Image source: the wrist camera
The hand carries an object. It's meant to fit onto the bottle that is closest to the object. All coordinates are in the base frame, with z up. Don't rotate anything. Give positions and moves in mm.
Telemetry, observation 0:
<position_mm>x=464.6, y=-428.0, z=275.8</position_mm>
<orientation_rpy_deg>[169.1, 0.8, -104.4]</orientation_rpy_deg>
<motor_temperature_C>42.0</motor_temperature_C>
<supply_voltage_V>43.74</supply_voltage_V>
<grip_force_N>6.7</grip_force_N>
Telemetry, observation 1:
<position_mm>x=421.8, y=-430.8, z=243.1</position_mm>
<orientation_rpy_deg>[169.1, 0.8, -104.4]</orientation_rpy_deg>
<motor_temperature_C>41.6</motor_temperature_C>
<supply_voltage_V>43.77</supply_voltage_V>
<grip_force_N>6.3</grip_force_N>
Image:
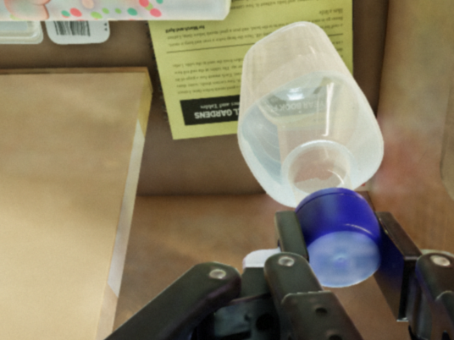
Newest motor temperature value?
41.6 C
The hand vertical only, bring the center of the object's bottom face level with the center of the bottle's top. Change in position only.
x=0.0, y=0.0, z=-13.4
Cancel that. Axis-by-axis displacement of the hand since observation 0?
x=-42.8, y=-2.8, z=-32.7
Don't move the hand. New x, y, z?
x=421.8, y=-430.8, z=243.1
